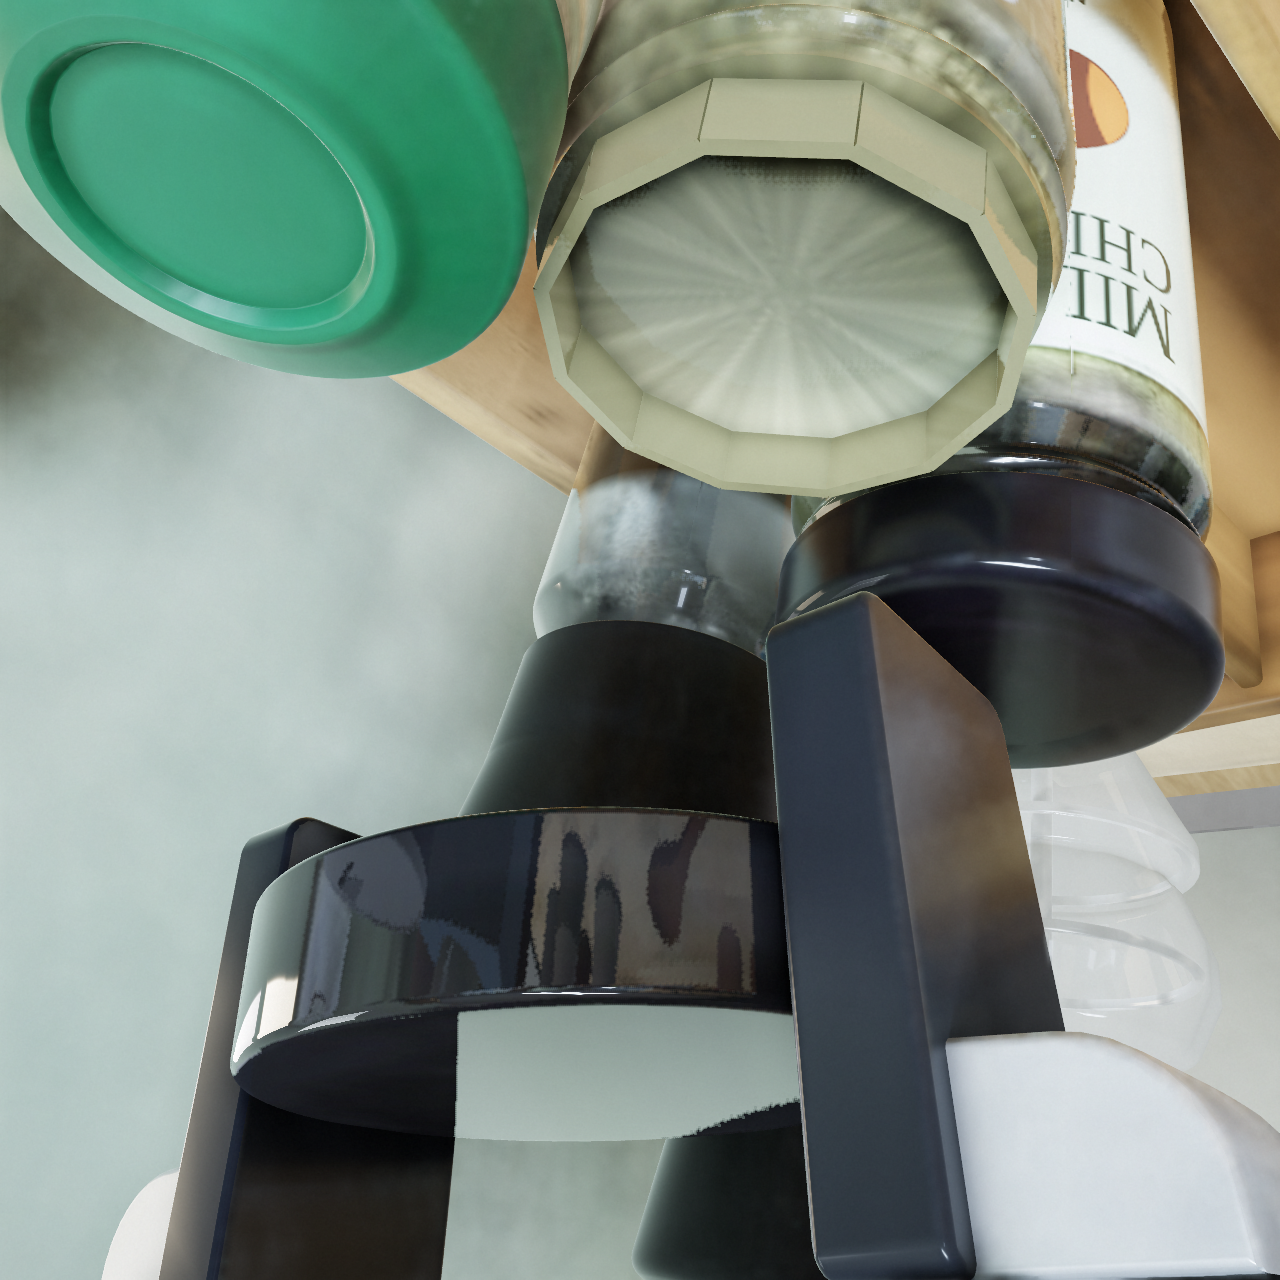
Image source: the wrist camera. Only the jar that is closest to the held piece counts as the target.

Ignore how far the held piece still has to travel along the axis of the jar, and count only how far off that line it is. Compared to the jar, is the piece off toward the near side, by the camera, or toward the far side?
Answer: Toward the far side, 10.5 mm.

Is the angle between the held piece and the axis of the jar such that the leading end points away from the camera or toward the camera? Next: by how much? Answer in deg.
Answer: Away, 3.6°

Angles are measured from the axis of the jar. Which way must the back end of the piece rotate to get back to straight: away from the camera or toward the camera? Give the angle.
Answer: Away from the camera, 3.6°

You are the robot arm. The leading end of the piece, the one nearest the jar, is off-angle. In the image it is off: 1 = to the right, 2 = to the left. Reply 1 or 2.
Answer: 2

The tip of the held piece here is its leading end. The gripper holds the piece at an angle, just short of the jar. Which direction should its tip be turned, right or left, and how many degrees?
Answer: Right, 11.0 degrees
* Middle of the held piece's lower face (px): [596, 935]
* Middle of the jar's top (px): [775, 349]
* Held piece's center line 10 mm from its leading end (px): [596, 1075]
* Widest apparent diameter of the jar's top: 496 px
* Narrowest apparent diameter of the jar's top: 358 px
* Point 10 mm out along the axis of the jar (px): [760, 438]
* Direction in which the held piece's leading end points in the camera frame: [-0.02, -0.85, 0.53]
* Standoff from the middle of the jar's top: 51.0 mm
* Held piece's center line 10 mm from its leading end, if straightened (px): [569, 1073]
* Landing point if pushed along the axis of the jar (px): [698, 415]
